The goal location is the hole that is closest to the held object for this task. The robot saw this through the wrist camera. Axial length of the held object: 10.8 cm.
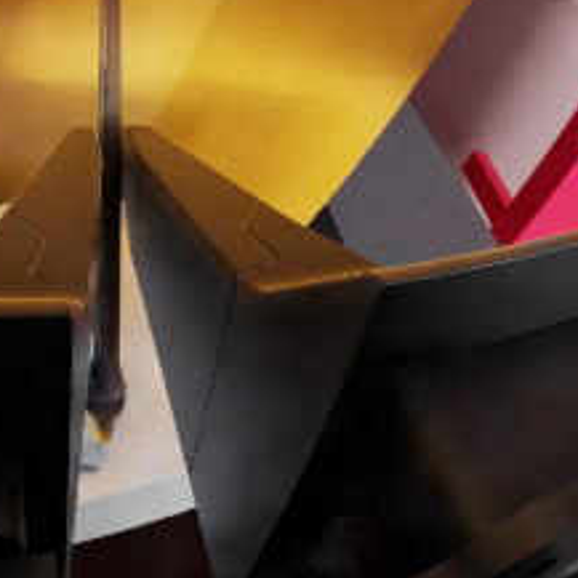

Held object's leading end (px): (103, 436)
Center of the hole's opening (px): (86, 453)
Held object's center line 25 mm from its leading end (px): (106, 353)
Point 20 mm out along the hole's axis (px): (86, 419)
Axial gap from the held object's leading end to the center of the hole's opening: 2.9 mm
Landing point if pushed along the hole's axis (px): (102, 441)
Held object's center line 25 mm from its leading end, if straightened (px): (105, 389)
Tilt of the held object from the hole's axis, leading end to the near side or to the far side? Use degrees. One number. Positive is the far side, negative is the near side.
-21
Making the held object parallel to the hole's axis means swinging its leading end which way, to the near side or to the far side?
Far side
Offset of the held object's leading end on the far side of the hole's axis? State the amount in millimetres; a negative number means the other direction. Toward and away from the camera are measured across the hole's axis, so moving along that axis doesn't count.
3.2
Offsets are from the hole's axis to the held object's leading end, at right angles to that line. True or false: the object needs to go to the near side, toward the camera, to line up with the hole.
True
